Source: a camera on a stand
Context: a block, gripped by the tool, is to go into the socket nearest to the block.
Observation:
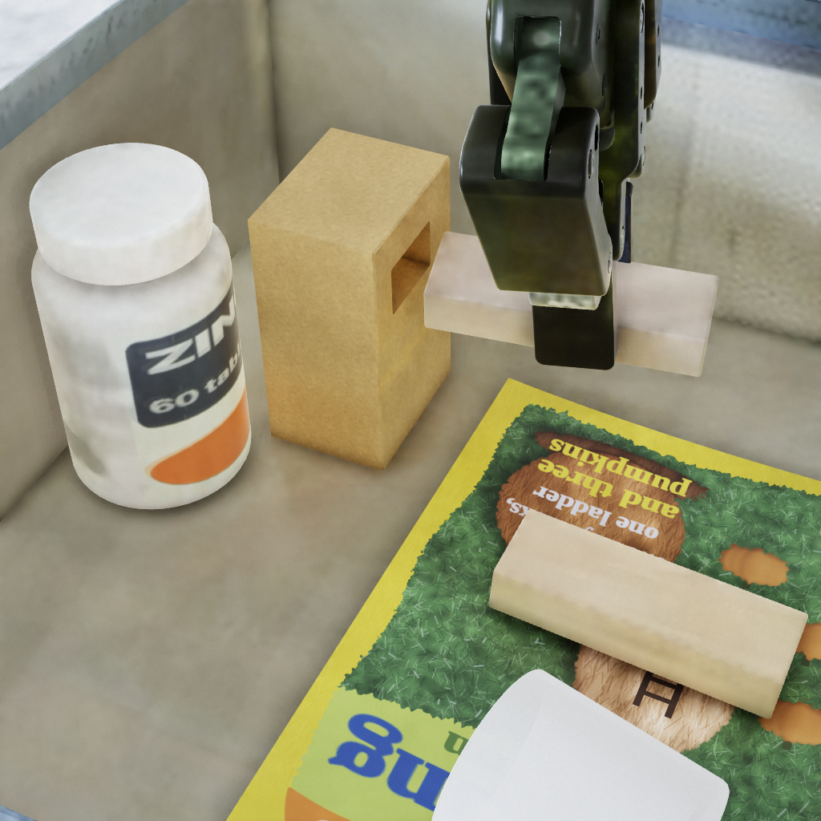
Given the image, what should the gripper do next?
Tilt the block's rear end 5.1 degrees toward the bottom of the picture and 9.5 degrees nearer to the camera, pivoting on its leading end. Roll it 8.8 degrees clockwise, as seen from its rear end. Shift the block 1.4 mm toward the top of the picture and 1.2 mm nearer to the camera. Then push it straight in.

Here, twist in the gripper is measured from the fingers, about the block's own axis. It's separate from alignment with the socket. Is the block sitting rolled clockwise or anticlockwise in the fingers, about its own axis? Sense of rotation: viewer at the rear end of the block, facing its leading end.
Anticlockwise
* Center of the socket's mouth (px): (411, 267)
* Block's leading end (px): (434, 278)
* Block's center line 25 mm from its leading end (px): (521, 293)
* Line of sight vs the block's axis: 80.3 degrees
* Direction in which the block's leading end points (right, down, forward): [-0.97, -0.18, 0.17]

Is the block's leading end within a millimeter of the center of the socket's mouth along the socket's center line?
No
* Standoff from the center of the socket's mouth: 6.9 mm
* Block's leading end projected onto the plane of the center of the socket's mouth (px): (411, 272)
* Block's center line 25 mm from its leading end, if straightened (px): (517, 301)
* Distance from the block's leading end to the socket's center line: 1.8 mm
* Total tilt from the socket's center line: 10.8 degrees
